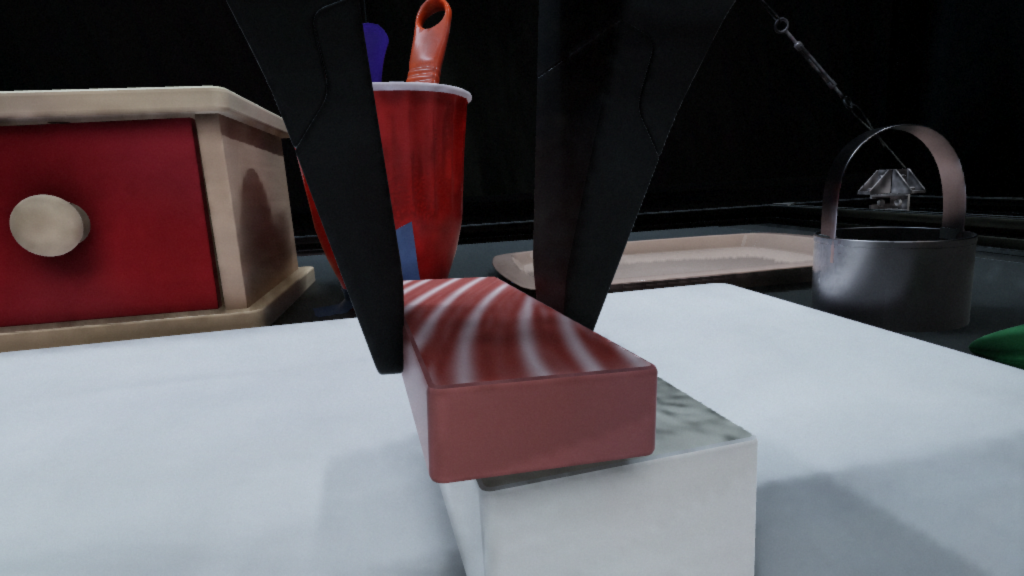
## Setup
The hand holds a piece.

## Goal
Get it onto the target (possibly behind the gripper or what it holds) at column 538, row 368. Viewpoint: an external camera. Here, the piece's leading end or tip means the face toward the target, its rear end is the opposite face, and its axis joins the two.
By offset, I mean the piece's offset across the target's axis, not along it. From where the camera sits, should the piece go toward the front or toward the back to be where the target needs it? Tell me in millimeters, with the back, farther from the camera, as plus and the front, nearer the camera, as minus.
+5.4 mm
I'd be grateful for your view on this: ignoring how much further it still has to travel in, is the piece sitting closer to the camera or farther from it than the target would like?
closer
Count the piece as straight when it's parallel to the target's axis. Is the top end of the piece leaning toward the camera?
No
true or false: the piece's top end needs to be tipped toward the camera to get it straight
true
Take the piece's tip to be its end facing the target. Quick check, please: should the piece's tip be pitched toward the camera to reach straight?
No
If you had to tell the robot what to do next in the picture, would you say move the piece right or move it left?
I'd say move it right.
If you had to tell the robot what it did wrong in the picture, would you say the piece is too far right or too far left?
I'd say it's too far left.
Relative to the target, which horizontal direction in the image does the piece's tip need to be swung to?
Right
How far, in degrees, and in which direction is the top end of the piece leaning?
3° to the right
